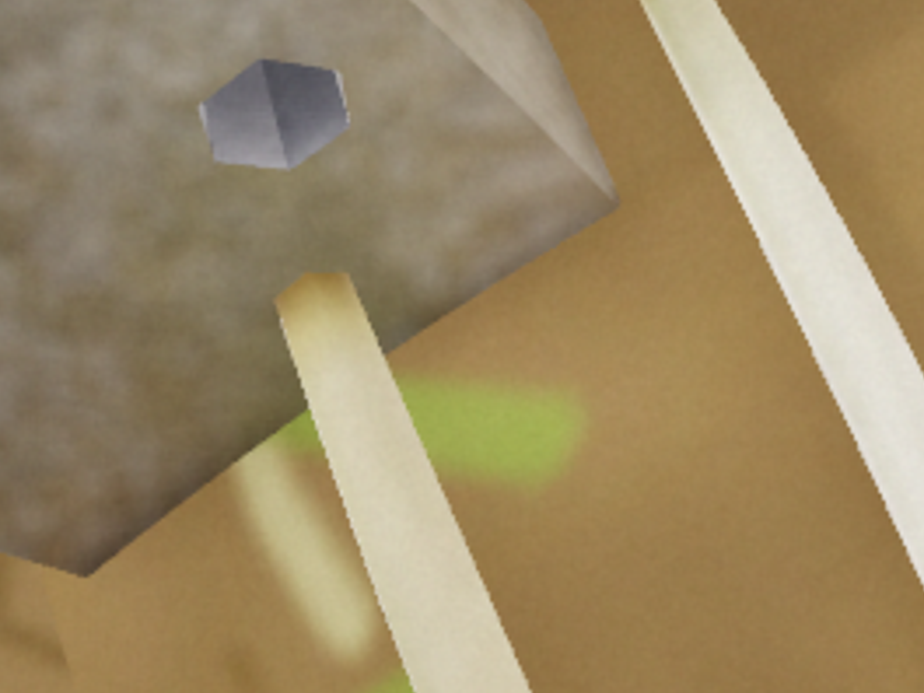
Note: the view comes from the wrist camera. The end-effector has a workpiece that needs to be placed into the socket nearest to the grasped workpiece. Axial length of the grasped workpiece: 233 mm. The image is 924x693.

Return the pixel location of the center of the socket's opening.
(275,116)
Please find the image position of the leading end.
(313,298)
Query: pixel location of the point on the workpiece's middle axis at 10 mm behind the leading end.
(379,455)
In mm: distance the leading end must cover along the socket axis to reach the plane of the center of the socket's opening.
11 mm
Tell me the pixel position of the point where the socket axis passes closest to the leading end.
(314,267)
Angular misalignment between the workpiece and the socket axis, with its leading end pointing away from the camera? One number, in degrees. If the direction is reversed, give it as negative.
-1
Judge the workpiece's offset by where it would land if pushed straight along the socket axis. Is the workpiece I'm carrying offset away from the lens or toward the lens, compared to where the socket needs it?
It's offset away from the lens.
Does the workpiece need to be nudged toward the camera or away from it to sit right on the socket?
Toward it
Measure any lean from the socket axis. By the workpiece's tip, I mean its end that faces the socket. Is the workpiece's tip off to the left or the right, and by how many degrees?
The left, 6°
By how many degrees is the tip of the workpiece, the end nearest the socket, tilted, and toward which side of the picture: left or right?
6° to the left
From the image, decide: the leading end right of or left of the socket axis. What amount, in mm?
0 mm
